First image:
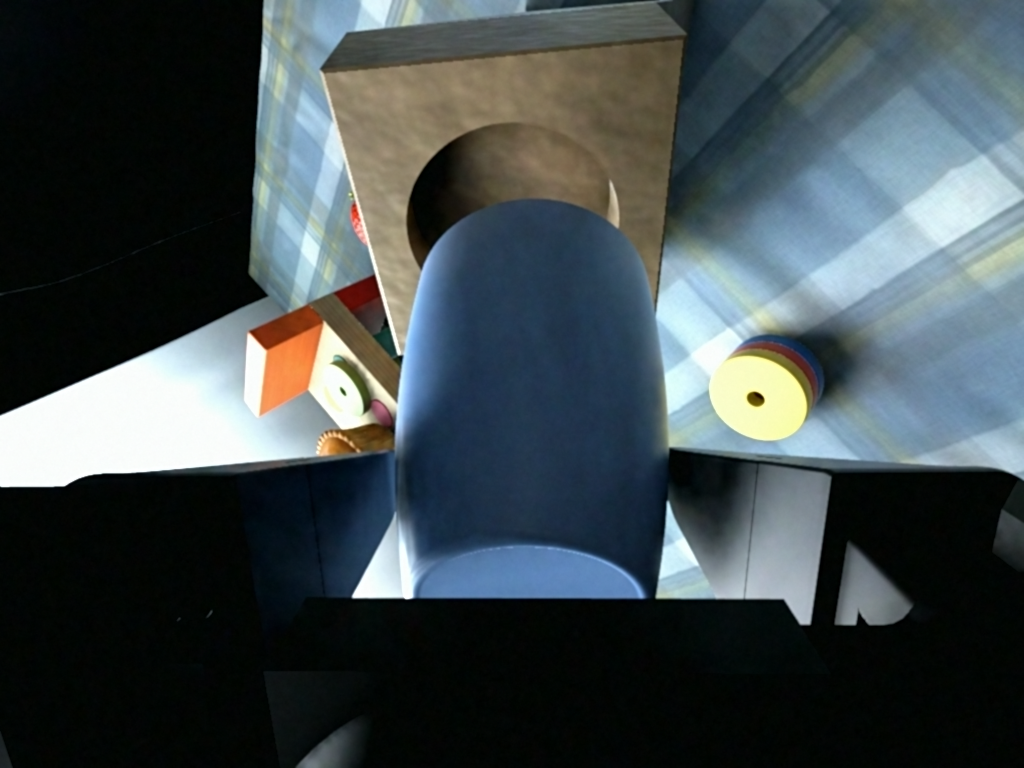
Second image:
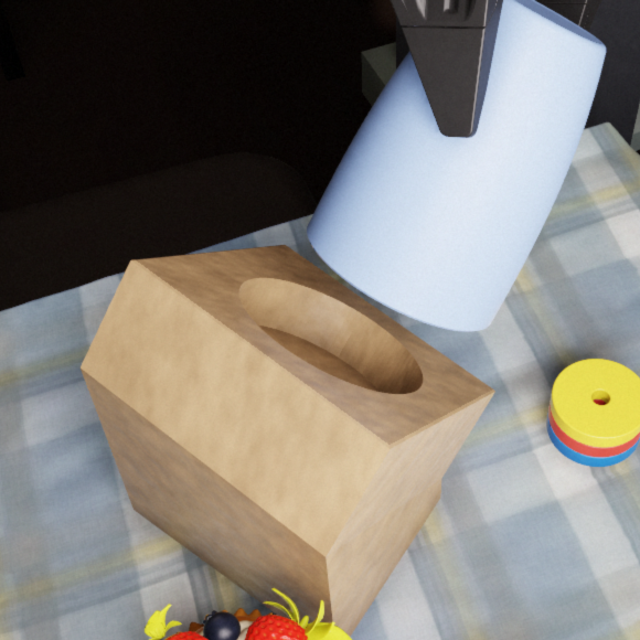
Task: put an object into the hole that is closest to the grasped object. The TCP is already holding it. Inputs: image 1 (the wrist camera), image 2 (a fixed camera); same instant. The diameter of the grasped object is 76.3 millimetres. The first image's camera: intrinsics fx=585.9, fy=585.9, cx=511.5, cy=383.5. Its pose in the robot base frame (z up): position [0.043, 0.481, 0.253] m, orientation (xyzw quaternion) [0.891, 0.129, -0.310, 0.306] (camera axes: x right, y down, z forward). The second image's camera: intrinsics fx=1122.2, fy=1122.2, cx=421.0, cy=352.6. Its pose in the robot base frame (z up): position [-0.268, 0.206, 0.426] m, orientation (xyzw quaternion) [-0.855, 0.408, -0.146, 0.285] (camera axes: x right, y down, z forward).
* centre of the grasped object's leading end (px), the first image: (533, 304)
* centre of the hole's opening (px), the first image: (512, 231)
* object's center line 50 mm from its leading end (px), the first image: (531, 411)
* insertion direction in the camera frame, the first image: [-0.02, -0.68, 0.73]
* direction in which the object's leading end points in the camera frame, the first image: [0.03, -0.69, 0.73]
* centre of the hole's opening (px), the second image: (333, 333)
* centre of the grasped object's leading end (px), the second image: (399, 274)
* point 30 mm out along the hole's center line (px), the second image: (370, 266)
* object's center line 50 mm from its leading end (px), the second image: (463, 156)
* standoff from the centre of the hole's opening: 32.4 mm
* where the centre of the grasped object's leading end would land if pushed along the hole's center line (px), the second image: (359, 346)
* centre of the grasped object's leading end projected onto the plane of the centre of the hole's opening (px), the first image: (528, 254)

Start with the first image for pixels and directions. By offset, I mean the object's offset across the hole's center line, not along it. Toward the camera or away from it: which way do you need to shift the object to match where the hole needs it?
Toward

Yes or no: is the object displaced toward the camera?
No

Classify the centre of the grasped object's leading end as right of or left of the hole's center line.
right

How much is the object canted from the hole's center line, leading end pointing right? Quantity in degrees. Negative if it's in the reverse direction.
3

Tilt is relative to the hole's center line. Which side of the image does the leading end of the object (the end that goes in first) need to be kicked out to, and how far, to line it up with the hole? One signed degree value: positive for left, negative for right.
3°
